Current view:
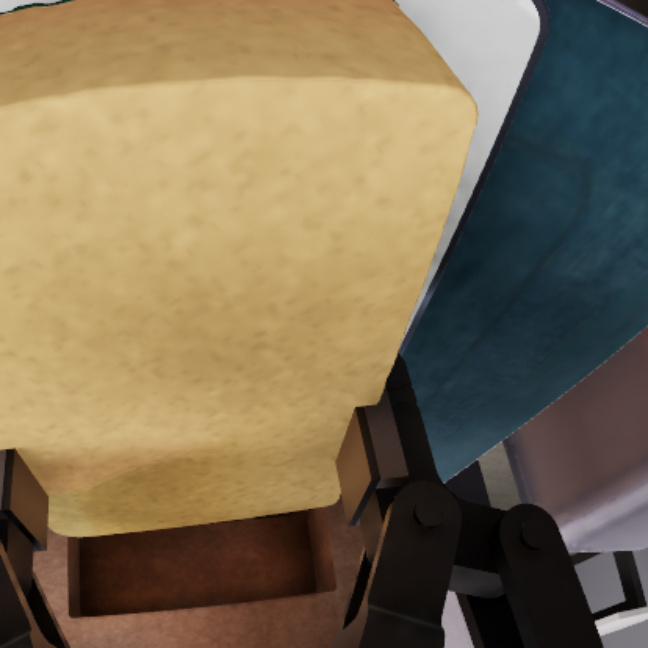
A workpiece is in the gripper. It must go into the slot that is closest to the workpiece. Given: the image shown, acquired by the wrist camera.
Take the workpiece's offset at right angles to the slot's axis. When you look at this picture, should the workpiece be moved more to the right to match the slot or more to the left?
right
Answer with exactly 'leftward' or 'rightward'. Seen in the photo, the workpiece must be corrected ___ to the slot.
rightward
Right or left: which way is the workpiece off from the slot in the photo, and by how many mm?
Left, 4.0 mm
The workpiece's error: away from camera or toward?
Away from the camera.
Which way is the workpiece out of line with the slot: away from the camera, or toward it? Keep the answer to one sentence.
It is out of line away from the camera.
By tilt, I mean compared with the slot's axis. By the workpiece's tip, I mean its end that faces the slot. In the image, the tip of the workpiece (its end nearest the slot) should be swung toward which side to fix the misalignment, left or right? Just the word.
left
